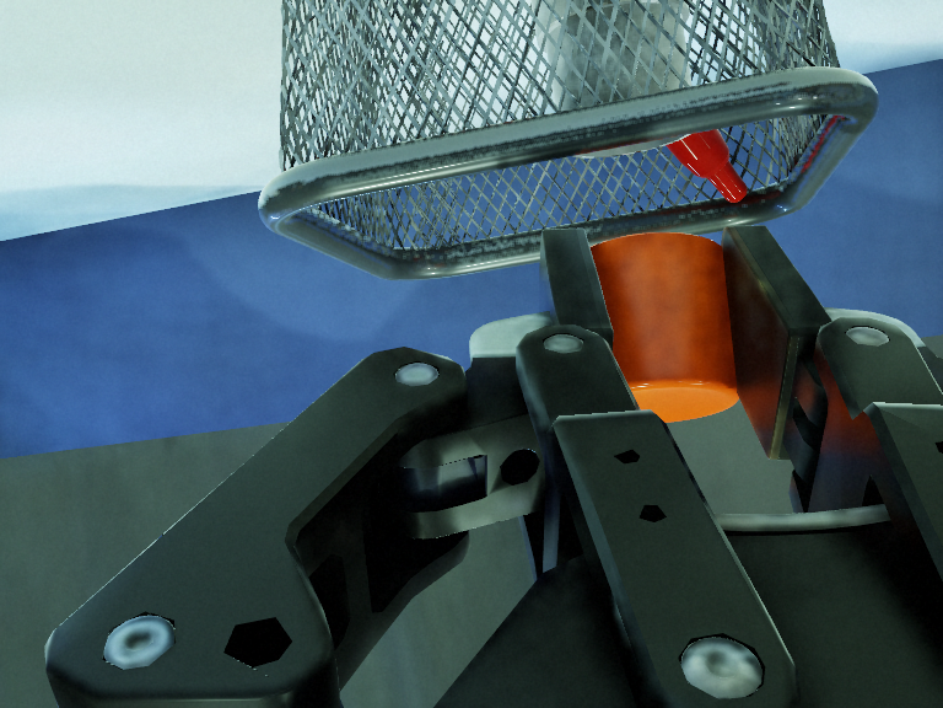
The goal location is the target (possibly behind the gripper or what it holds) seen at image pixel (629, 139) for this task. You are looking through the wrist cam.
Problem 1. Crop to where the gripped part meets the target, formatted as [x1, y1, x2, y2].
[410, 30, 840, 460]
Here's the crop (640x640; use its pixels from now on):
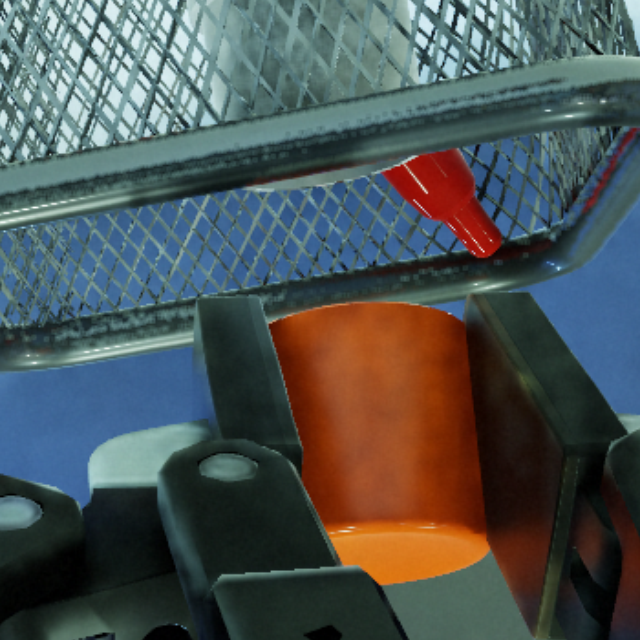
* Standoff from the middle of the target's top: 21.9 mm
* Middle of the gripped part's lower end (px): [350, 349]
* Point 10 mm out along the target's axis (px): [339, 247]
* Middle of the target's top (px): [326, 163]
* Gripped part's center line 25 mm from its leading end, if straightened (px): [383, 564]
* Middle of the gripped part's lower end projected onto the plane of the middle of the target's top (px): [322, 163]
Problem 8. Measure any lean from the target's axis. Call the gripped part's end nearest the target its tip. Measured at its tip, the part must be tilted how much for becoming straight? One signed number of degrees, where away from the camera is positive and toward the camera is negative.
-15°
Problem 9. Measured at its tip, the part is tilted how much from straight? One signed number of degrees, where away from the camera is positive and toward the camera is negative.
+15°
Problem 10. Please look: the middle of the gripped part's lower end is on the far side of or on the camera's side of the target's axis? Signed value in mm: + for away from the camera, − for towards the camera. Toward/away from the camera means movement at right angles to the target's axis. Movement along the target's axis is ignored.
-0.3
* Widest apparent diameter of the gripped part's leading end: 239 px
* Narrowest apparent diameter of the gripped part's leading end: 88 px
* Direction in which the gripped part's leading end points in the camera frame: [-0.03, -0.95, 0.30]
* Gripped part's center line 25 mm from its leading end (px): [369, 559]
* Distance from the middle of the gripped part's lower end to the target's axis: 0.5 mm
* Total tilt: 15 degrees
